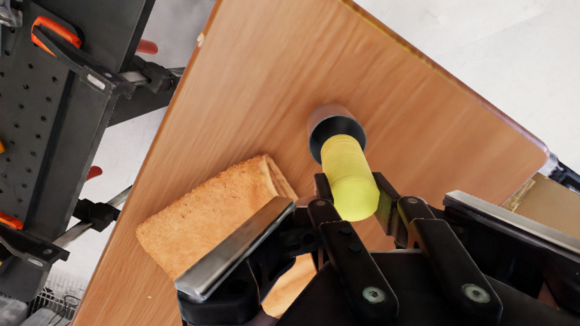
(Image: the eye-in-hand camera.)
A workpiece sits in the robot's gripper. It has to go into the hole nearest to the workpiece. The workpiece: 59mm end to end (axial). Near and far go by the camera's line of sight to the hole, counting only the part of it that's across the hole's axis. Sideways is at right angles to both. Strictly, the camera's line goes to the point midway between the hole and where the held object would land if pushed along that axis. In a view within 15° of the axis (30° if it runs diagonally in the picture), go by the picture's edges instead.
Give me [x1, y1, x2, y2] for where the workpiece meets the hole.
[250, 70, 390, 210]
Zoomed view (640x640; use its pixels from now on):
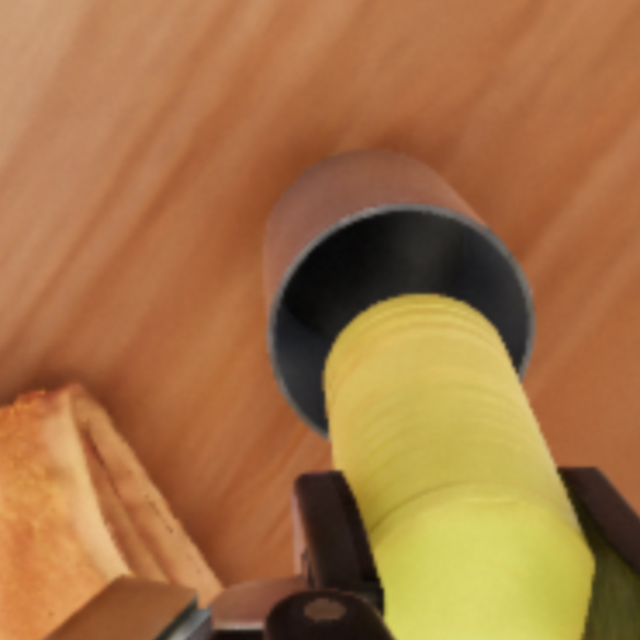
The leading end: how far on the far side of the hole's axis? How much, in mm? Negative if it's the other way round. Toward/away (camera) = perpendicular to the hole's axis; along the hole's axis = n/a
6
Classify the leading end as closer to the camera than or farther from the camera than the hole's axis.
farther
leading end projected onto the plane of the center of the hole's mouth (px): (411, 367)
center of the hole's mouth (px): (400, 335)
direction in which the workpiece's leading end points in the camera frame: [0.04, -0.49, 0.87]
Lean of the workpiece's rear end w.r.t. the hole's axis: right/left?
left
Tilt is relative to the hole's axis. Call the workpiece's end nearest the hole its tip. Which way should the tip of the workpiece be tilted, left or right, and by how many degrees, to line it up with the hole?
Left, 4 degrees
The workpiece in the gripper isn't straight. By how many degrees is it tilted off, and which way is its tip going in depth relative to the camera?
8°, tip toward the camera
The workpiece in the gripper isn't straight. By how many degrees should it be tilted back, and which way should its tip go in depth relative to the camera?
8°, tip away from the camera
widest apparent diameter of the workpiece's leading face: 185 px
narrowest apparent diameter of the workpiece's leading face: 159 px
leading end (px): (415, 377)
